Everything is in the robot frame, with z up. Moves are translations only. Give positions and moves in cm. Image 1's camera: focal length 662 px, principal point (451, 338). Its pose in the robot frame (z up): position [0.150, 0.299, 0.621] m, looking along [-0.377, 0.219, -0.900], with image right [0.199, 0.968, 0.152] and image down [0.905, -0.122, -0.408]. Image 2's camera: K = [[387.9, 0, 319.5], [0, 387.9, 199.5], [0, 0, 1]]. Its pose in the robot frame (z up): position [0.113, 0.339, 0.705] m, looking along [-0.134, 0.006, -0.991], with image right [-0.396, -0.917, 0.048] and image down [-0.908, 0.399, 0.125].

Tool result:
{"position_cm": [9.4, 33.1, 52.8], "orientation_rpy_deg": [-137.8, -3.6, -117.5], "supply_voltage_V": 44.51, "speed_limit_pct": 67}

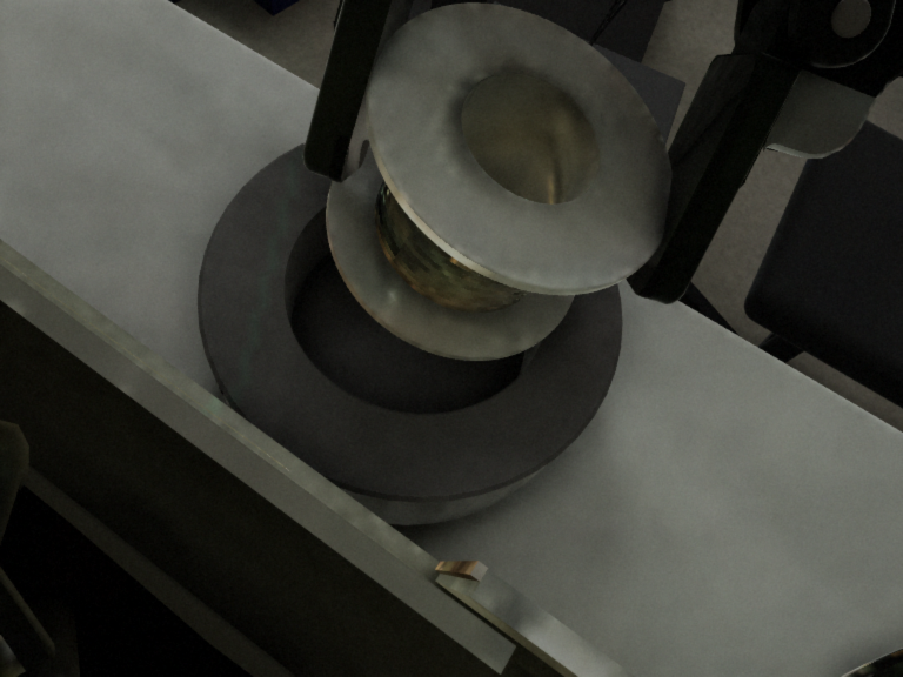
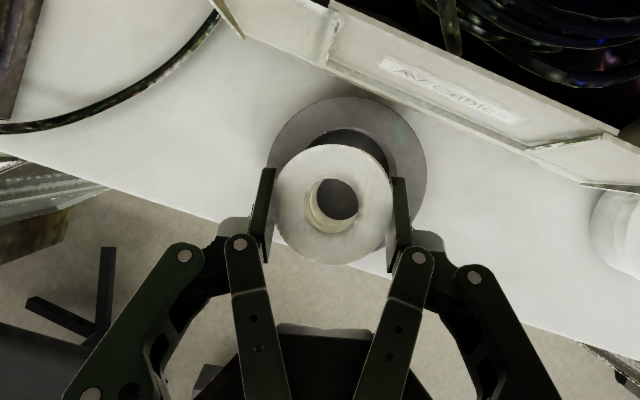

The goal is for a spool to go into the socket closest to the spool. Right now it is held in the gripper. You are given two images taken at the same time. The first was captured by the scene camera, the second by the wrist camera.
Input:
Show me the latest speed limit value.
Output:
67%
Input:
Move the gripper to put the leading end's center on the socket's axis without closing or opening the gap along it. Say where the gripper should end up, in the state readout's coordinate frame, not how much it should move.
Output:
[10.0, 32.3, 52.8]
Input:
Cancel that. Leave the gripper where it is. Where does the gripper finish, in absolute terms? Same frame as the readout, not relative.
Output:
[9.4, 33.1, 52.8]
